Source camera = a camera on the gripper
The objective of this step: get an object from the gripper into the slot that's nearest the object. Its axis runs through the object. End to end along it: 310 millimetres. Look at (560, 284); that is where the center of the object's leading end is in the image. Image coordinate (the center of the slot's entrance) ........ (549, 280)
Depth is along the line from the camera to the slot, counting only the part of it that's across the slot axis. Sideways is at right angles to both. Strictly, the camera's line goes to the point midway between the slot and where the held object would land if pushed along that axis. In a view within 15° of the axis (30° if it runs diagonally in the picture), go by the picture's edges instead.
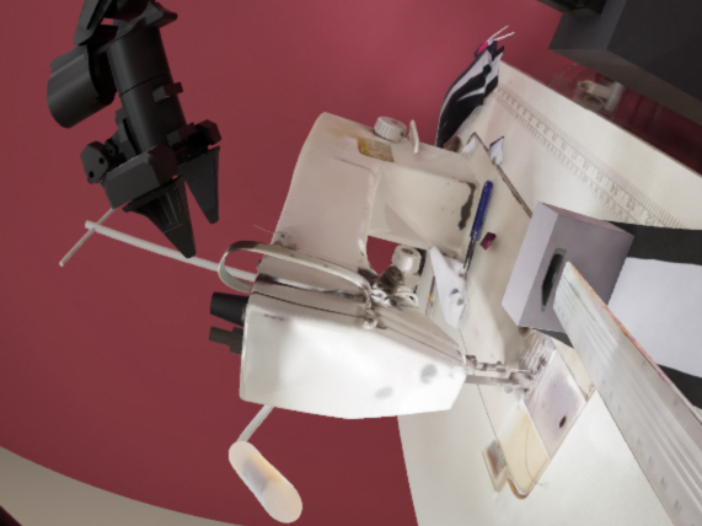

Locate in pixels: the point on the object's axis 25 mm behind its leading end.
(569, 299)
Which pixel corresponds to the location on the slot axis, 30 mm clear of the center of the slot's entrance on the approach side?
(571, 301)
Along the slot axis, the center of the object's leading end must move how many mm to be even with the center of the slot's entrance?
12.1 mm
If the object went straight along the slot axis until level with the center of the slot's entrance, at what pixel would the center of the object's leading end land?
(551, 276)
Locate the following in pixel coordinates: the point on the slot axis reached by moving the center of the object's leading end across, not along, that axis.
(557, 288)
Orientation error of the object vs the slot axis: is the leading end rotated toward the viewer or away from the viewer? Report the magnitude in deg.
Away, 14.2 deg
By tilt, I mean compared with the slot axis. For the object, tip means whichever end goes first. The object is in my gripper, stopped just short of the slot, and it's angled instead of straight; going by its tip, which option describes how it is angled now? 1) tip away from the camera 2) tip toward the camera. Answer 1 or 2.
1
